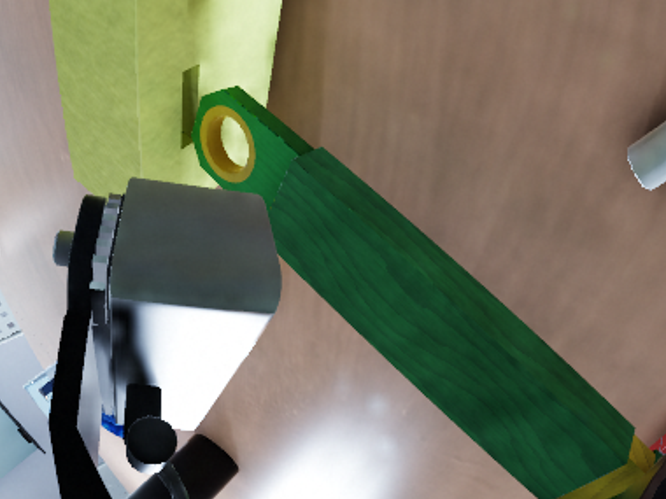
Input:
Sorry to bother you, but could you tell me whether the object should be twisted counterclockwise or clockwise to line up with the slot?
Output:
Counterclockwise
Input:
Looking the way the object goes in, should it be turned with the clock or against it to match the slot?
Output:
Against it
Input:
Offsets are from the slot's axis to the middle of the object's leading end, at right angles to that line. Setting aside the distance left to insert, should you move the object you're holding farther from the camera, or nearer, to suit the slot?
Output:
Farther
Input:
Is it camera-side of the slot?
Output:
Yes.
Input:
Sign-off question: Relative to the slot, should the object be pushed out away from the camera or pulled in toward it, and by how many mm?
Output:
Out away from the camera, 3.0 mm
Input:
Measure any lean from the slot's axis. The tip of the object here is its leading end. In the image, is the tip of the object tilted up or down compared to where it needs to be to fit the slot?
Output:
up
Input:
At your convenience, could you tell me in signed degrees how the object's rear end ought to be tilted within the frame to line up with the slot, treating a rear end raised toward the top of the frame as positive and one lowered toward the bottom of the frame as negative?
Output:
+10°
